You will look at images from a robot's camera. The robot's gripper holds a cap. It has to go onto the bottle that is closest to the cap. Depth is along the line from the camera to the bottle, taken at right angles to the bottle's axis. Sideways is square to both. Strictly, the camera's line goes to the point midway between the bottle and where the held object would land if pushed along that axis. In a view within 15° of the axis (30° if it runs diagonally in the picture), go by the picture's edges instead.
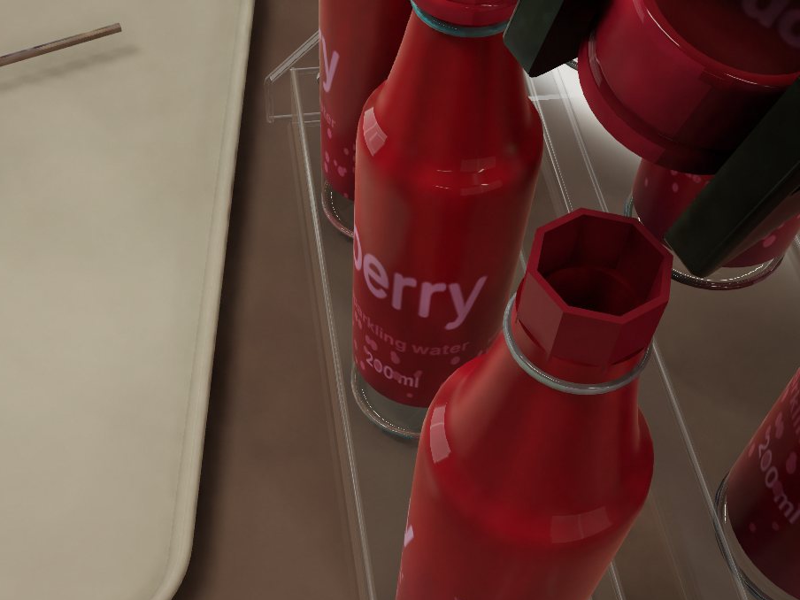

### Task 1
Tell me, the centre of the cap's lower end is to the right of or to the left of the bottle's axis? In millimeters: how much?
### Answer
2.3 mm right

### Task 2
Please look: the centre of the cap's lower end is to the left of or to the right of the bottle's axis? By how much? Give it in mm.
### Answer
2.3 mm right

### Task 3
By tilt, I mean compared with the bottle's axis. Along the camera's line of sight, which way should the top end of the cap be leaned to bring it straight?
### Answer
Away from the camera

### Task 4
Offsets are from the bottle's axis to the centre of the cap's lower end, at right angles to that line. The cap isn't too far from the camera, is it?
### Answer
Yes, it is.

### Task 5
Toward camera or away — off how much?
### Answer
3.4 mm away from the camera.

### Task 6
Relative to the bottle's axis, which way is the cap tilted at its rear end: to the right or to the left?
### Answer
right

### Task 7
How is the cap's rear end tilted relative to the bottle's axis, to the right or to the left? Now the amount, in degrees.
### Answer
11.1° right

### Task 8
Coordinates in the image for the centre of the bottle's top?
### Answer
(601, 263)

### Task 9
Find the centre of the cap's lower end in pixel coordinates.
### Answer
(682, 81)

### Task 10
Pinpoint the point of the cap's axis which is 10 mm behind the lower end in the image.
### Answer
(717, 32)

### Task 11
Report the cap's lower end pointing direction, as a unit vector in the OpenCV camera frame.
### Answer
[-0.14, 0.39, 0.91]

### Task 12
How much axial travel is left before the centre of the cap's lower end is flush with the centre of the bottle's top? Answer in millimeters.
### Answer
36.1 mm

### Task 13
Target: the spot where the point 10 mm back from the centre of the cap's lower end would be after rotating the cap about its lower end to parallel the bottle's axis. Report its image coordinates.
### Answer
(705, 20)

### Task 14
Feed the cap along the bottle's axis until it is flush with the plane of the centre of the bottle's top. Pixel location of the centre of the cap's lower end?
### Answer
(620, 253)
